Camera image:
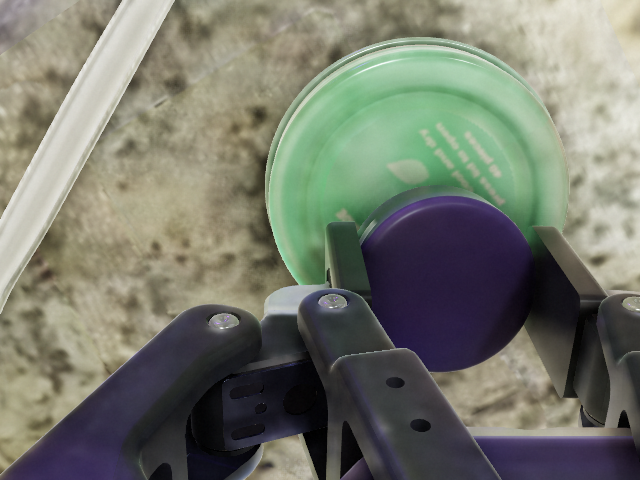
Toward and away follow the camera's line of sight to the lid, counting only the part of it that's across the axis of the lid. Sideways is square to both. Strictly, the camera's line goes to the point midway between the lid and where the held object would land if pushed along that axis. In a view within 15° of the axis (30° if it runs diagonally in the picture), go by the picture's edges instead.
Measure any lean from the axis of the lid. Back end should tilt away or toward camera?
away
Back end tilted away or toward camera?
toward
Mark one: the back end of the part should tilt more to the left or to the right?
left
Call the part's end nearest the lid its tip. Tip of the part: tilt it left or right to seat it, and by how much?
Right by 5.7°
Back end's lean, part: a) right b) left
a
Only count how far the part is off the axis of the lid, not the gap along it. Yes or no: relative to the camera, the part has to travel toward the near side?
Yes
